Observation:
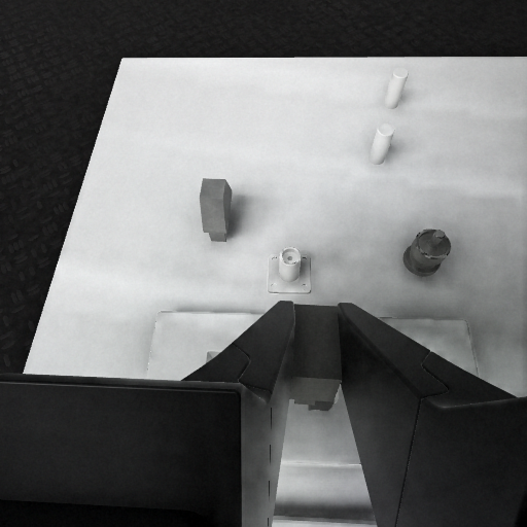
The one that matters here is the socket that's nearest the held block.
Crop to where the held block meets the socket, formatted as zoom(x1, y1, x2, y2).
zoom(240, 320, 390, 470)
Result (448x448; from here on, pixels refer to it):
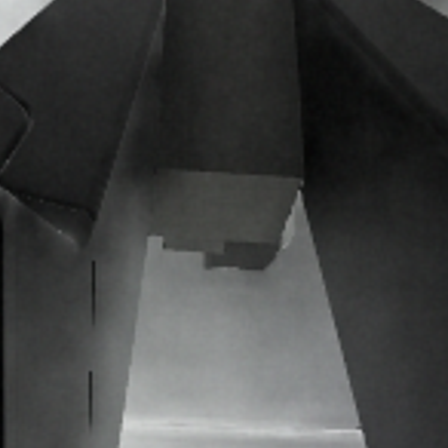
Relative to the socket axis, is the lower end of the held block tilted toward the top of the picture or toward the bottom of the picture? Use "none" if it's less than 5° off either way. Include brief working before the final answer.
Lower end at [203, 173]
20 mm back along its center line: [221, 88]
If it were straight, that would be at [219, 131]
The difference has a component of 43.1 px toward the top of the picture
At about 11.12 px/mm, that's 43.1 / 11.12 = 3.9 mm
Its tail end leans asin(3.9 / 20) = 11° that way, so its lower end points toward the bottom of the picture
So: Down
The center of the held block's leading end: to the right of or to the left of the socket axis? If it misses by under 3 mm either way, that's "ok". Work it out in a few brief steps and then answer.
Lower end at [203, 173], socket at [247, 184]
Gap along the axis ≈ 14.9 mm
Pushed straight in, it lands at [194, 197]
Its miss has a component of 53.5 px left
Scale that way ≈ 8.62 px/mm
Offset = 53.5 / 8.62 = 6.2 mm
So: Left
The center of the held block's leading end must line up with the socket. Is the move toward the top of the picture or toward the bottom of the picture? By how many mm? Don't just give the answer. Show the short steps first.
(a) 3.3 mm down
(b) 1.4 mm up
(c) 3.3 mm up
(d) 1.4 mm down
Lower end at [203, 173], socket at [247, 184]
Gap along the axis ≈ 14.9 mm
Pushed straight in, it lands at [194, 197]
Its miss has a component of 12.1 px toward the bottom of the picture
Scale that way ≈ 8.89 px/mm
Offset = 12.1 / 8.89 = 1.4 mm
So: b
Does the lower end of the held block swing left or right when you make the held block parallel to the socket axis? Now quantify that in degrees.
Right, 1°
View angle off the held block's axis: 22°
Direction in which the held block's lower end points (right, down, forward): [0.01, 0.62, 0.79]
